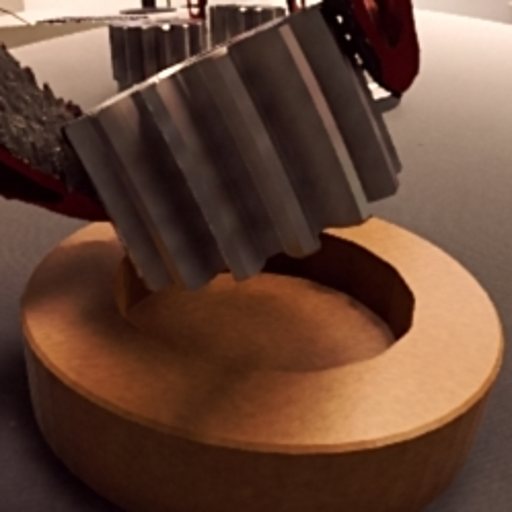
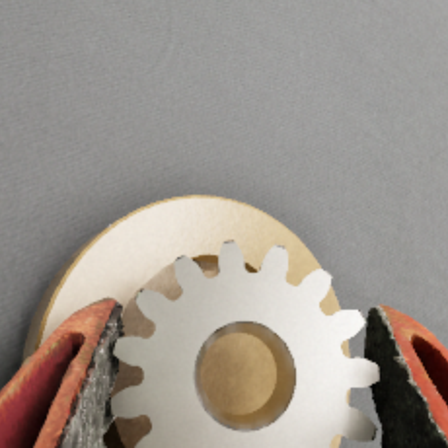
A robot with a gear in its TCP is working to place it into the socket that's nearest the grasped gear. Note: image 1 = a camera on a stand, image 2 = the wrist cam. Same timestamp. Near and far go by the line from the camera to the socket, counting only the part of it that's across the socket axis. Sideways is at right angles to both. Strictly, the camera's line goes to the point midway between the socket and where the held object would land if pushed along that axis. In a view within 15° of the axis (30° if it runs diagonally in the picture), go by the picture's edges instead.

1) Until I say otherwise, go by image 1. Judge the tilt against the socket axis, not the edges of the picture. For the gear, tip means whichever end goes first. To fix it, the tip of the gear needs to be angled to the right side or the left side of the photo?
It needs to be angled to the left side.

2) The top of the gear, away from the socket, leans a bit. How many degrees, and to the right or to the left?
26° to the left

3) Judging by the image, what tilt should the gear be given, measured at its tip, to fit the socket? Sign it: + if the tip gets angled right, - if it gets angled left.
-26°

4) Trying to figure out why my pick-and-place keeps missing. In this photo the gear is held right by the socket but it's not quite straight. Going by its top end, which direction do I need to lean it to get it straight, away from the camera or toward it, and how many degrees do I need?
Toward the camera, 5°

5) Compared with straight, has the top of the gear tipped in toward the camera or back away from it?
It has tipped 5 degrees back away from the camera.

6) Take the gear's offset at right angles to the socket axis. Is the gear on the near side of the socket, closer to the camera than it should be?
Yes
